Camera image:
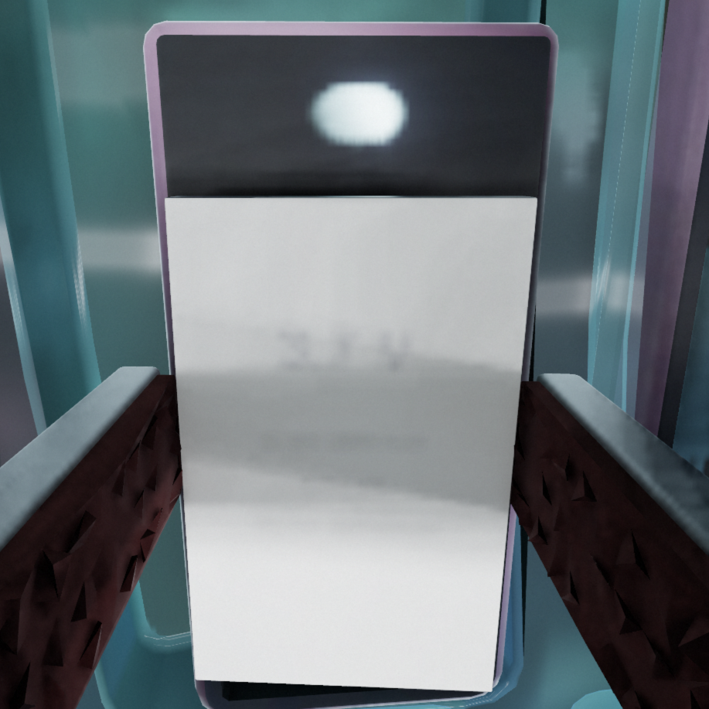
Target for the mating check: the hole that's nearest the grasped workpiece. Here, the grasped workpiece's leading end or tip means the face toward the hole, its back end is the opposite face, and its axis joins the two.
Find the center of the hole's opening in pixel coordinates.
(354, 511)
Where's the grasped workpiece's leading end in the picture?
(344, 452)
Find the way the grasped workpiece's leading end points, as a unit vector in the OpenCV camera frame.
[0.05, -0.24, 0.97]
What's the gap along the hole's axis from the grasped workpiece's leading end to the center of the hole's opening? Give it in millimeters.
6.8 mm
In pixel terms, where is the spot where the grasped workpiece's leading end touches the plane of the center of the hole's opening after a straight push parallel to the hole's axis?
(338, 429)
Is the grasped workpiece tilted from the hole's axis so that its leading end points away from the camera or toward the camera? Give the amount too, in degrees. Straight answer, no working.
Away, 2 deg
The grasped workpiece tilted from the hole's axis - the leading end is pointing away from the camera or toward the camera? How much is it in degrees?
Away, 2 deg
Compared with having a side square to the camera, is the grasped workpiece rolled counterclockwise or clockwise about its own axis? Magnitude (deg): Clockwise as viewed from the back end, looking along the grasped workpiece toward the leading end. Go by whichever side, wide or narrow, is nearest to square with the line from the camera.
Clockwise, 1 deg
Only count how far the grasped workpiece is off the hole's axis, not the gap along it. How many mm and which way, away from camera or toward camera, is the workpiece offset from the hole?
13.8 mm toward the camera.
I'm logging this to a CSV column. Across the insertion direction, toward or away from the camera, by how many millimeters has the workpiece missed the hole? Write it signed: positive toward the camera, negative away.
13.8
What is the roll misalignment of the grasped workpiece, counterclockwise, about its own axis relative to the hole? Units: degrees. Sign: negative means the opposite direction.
0
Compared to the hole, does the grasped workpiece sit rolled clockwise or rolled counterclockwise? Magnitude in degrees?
0 deg
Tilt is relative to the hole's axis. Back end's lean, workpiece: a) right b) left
b
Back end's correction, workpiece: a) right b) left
a
